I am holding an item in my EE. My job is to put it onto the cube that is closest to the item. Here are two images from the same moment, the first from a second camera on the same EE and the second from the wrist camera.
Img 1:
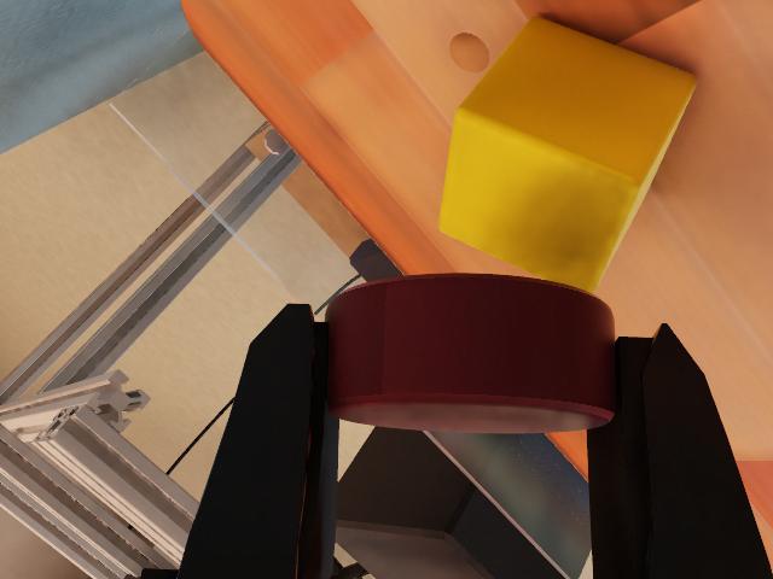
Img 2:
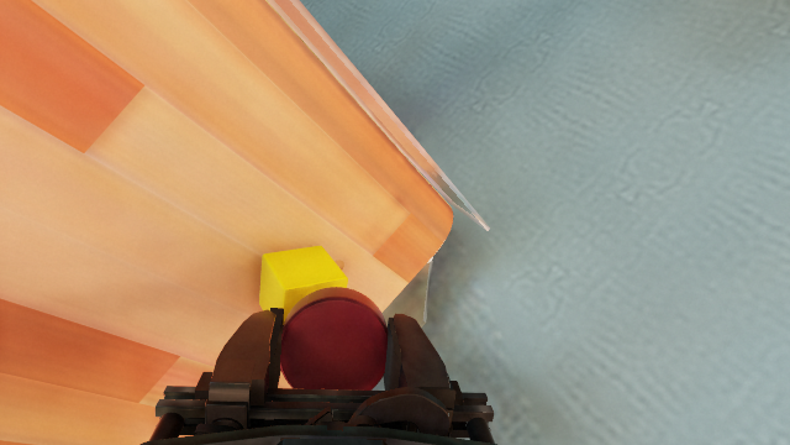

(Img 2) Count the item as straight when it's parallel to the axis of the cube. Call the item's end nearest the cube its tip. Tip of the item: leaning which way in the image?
Right

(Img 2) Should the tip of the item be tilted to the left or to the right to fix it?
The tip should be tilted to the left.

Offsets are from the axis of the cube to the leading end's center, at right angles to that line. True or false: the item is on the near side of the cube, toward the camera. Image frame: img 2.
True

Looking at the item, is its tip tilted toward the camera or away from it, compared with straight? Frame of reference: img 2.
away

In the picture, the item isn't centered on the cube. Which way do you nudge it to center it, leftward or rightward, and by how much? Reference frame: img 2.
Leftward, 1.2 mm
